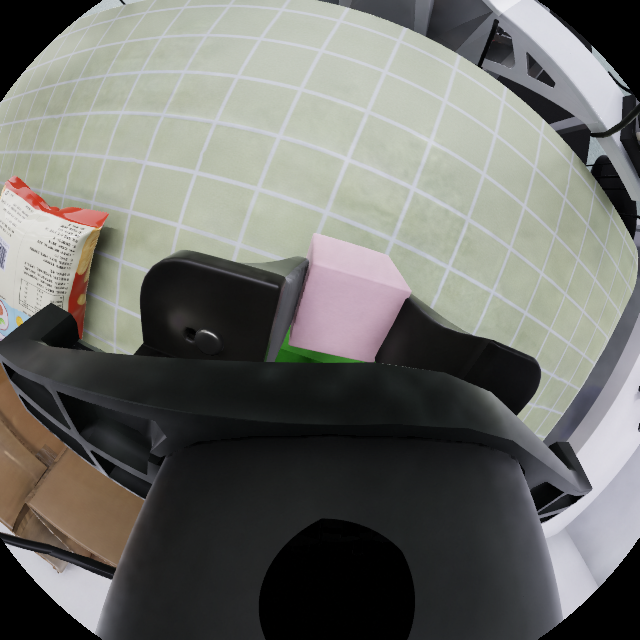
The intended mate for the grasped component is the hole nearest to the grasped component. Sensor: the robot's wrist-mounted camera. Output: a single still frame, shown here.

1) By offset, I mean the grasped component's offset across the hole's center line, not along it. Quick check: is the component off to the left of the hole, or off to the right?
It's off to the right.

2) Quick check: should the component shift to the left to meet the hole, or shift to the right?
It should shift to the left.

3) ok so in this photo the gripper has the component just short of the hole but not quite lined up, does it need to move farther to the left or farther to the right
farther to the left

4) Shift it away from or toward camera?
Away

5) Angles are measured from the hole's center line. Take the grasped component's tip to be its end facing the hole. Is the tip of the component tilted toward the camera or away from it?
away

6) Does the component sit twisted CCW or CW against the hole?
It sits twisted 5° CCW.

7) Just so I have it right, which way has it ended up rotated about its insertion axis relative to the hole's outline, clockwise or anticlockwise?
Anticlockwise

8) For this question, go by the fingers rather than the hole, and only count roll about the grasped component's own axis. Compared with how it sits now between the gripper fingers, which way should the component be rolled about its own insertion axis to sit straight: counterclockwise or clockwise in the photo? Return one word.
clockwise

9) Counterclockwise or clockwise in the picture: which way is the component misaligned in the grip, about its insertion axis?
counterclockwise

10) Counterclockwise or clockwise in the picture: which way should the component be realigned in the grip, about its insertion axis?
clockwise
